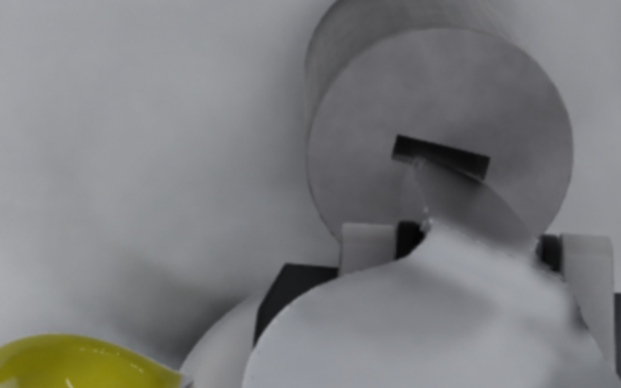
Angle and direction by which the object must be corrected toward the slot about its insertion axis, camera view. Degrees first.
10° counterclockwise
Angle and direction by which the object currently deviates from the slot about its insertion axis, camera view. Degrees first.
10° clockwise
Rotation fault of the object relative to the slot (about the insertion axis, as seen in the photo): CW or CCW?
CW
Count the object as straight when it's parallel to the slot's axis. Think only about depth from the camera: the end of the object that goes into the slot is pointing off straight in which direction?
Away from the camera
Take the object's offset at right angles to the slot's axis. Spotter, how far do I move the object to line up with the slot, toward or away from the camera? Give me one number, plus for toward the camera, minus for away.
+3 mm
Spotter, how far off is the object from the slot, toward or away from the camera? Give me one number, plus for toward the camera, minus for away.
-3 mm
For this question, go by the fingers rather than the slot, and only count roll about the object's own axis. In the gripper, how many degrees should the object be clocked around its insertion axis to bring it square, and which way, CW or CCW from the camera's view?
21° CCW
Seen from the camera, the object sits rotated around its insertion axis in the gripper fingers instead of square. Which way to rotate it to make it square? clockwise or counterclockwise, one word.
counterclockwise
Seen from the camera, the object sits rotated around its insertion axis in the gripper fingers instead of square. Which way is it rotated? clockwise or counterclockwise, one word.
clockwise
